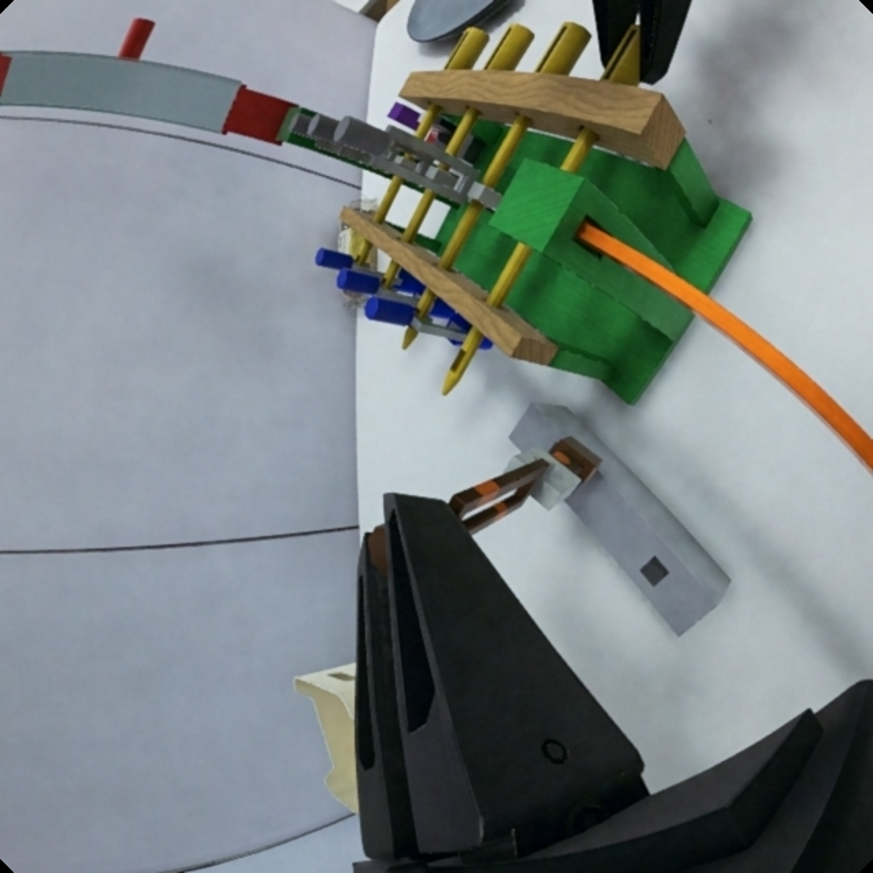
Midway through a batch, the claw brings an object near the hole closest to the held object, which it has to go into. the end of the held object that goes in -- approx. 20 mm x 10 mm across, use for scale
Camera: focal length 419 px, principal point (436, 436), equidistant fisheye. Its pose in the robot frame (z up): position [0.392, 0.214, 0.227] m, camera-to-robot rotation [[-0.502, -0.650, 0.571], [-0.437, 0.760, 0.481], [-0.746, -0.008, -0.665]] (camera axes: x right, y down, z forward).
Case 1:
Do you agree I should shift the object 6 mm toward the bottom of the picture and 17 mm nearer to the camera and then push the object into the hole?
No. That move goes the wrong way. Swing the object's rear end 8 deg toward the top of the picture and 10 deg further from the camera, pivoting on its leading end. Twist it 4 deg clockwise, as seen from its rear end. Move the object 6 mm toward the bottom of the picture and 17 mm further from the camera. Then slide it straight in.
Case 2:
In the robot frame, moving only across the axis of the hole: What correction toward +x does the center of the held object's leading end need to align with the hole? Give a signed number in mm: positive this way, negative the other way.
+8
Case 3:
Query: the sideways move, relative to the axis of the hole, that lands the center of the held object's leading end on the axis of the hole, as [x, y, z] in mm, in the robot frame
[7.5, 16.0, 0.0]
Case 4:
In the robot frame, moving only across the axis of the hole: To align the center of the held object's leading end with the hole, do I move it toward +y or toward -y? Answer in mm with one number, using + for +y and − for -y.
+16
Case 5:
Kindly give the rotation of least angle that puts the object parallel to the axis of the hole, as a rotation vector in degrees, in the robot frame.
[-2, 13, 0]
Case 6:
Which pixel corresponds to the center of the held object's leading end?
(581, 456)
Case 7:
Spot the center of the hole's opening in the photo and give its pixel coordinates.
(563, 468)
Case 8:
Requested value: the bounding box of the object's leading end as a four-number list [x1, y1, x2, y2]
[560, 435, 603, 476]
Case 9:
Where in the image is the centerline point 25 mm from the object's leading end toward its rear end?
(564, 465)
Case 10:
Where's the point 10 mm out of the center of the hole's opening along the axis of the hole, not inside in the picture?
(553, 469)
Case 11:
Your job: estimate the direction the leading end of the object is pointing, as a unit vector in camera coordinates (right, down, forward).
[0.60, -0.12, 0.79]
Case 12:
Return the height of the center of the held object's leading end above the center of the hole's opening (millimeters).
10
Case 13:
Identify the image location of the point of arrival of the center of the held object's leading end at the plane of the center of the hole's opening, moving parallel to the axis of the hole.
(590, 455)
